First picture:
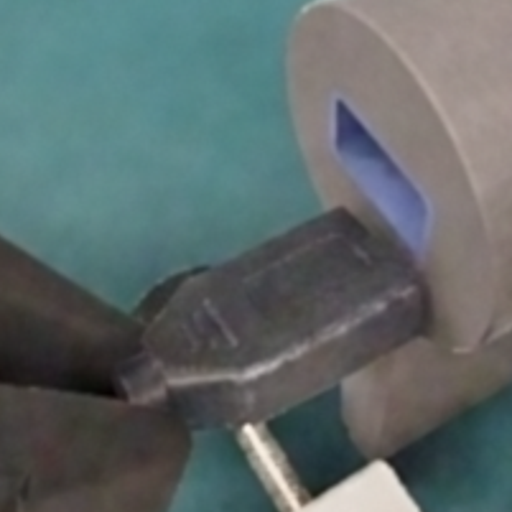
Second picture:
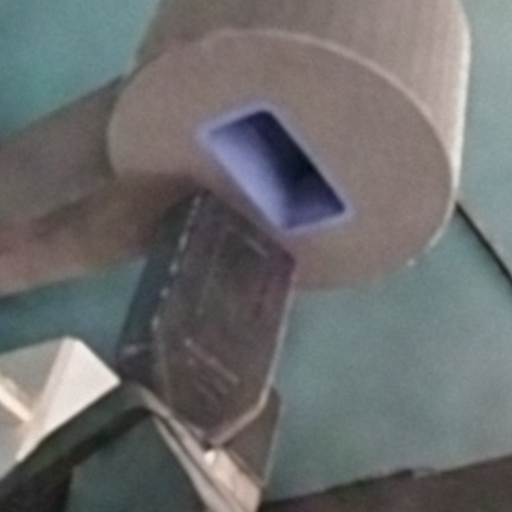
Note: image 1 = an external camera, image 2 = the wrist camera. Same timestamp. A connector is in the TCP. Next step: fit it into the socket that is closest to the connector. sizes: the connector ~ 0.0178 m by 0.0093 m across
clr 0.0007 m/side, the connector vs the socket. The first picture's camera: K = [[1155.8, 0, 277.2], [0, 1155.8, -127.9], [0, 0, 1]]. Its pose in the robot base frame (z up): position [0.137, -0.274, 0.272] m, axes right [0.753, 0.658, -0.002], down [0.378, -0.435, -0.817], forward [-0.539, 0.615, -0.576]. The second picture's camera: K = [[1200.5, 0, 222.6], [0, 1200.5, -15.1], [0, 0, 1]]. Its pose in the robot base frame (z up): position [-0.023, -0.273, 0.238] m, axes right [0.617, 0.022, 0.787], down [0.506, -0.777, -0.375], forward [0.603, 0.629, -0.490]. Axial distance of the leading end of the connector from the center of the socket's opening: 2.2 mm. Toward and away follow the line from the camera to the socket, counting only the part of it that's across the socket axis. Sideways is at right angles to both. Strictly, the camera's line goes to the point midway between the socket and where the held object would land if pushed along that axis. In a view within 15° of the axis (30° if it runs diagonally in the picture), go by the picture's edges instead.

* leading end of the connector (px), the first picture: (383, 266)
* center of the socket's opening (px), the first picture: (377, 174)
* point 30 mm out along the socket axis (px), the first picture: (154, 282)
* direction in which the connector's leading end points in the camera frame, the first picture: [0.87, -0.30, 0.40]
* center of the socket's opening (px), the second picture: (275, 172)
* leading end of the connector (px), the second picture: (231, 235)
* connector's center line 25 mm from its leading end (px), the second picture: (182, 397)
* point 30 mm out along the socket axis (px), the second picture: (224, 370)
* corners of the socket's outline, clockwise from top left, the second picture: (198, 133), (268, 106), (351, 211), (282, 233)
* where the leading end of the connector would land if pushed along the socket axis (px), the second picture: (235, 223)
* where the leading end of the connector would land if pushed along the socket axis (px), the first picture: (398, 258)
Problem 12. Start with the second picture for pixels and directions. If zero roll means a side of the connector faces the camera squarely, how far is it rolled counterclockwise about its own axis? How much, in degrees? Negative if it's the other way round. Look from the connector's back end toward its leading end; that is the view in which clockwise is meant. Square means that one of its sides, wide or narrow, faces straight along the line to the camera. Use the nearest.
-30.3
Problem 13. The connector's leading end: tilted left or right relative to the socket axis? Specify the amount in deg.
right, 1.0°
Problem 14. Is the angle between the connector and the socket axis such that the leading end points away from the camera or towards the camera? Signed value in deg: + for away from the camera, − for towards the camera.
-0.2
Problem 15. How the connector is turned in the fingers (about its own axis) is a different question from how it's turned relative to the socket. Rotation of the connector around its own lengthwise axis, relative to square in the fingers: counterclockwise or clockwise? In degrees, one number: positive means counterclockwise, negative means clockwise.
6.9
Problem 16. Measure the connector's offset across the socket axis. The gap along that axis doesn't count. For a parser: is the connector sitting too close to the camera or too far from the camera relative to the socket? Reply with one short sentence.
It is too far from the camera.
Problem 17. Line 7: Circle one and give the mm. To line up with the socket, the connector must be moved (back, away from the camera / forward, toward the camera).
Forward, toward the camera, 11 mm
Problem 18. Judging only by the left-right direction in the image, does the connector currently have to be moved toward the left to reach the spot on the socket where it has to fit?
No
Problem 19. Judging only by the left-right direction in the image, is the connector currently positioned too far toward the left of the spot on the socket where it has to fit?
Yes
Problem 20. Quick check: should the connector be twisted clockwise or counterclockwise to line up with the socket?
clockwise
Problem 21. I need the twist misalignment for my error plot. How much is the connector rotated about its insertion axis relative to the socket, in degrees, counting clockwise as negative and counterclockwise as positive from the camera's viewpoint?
13.0°
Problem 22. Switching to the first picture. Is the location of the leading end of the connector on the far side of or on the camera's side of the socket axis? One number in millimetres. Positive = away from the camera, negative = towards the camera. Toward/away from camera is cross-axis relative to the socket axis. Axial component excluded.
6
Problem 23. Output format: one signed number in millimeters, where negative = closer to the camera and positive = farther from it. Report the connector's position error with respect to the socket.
6
